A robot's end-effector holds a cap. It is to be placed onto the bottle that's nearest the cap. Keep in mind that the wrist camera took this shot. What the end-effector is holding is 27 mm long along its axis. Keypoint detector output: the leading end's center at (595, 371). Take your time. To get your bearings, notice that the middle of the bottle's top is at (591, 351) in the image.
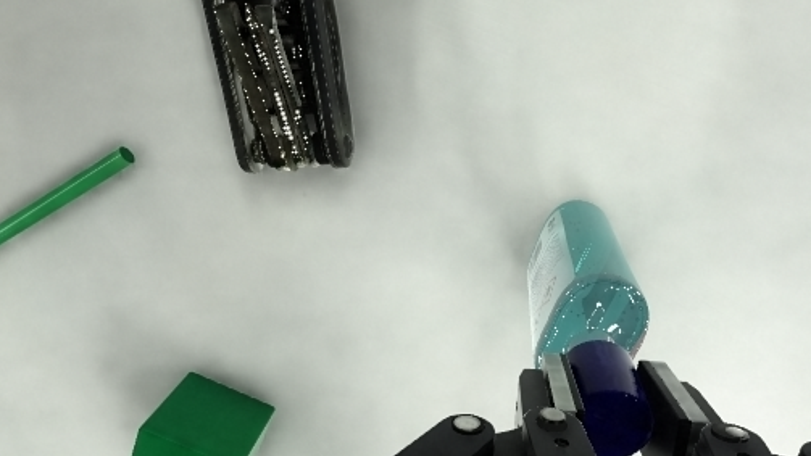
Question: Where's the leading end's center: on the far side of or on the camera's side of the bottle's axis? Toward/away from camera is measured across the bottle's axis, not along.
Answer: camera's side

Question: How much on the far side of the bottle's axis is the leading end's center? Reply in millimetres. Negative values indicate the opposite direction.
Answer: -2.0
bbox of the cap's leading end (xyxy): [558, 339, 634, 401]
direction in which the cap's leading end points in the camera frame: [0.08, -0.49, 0.87]
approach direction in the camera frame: [0.08, -0.48, 0.87]
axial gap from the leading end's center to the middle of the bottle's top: 15.1 mm
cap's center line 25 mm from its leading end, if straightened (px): (608, 423)
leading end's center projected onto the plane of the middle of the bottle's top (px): (589, 346)
